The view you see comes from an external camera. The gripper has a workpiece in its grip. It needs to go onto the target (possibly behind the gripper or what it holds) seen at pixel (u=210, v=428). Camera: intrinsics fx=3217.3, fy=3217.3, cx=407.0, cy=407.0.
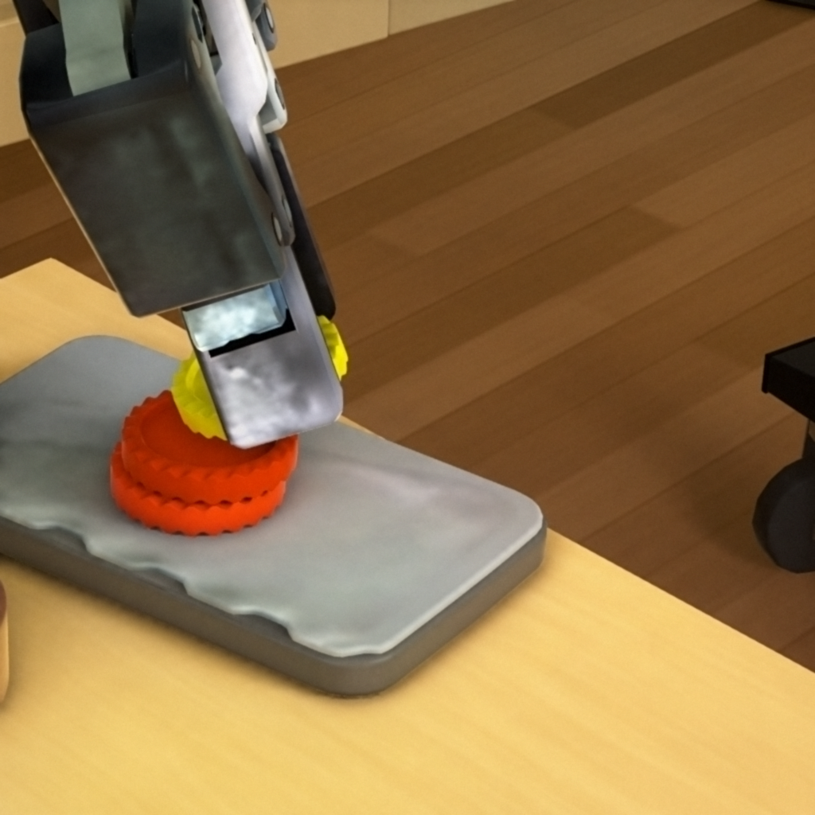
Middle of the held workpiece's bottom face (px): (264, 387)
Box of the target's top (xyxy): [122, 382, 297, 475]
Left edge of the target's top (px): (121, 426)
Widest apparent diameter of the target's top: 175 px
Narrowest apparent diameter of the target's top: 93 px
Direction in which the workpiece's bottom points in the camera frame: [0.31, 0.79, 0.52]
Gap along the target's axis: 8.2 mm
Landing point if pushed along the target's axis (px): (264, 425)
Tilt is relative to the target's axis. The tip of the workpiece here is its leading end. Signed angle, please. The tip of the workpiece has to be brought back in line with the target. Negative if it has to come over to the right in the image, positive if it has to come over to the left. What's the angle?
20°
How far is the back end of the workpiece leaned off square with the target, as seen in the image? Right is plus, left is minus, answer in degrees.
-20°
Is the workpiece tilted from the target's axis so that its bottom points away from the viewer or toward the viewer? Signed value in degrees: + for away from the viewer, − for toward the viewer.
1
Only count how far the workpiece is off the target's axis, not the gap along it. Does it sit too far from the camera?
Yes.
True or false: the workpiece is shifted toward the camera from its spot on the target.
False
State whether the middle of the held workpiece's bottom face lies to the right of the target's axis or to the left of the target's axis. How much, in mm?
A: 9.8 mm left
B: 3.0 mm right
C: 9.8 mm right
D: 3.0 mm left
C
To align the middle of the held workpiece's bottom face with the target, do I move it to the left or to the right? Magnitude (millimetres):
Left, 9.8 mm
